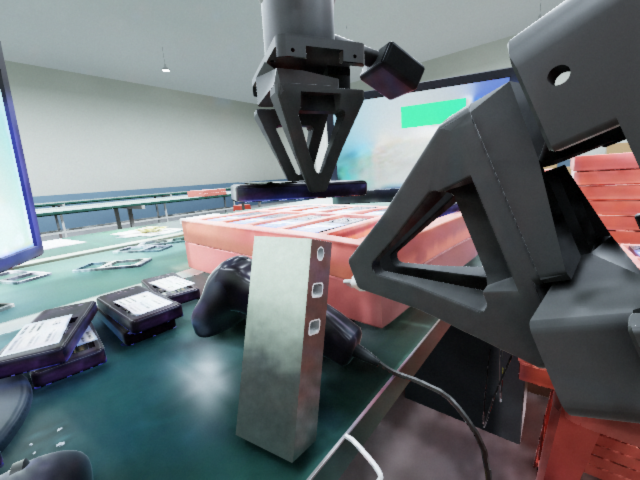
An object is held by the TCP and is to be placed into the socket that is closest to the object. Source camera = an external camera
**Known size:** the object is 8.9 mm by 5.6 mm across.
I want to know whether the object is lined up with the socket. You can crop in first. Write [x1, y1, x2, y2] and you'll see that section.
[300, 240, 400, 340]
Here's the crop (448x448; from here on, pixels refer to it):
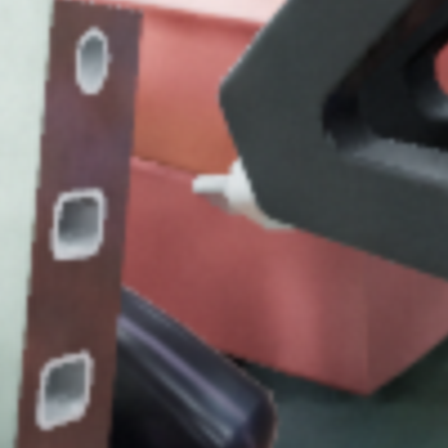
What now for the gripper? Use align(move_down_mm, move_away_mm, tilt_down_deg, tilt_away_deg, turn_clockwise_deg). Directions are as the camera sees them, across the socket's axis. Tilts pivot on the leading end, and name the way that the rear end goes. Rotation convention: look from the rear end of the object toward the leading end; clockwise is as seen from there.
align(5.2, 3.5, 6, 20, -25)
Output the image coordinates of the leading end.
(211, 196)
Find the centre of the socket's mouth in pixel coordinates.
(79, 224)
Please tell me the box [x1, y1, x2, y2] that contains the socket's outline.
[57, 196, 99, 253]
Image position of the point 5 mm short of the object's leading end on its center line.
(245, 194)
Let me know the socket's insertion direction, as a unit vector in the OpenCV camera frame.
[-0.87, -0.04, 0.50]
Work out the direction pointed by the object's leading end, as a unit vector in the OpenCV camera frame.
[-0.67, 0.13, 0.73]
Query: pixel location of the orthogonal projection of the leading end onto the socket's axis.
(218, 244)
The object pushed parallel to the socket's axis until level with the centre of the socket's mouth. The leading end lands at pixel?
(70, 178)
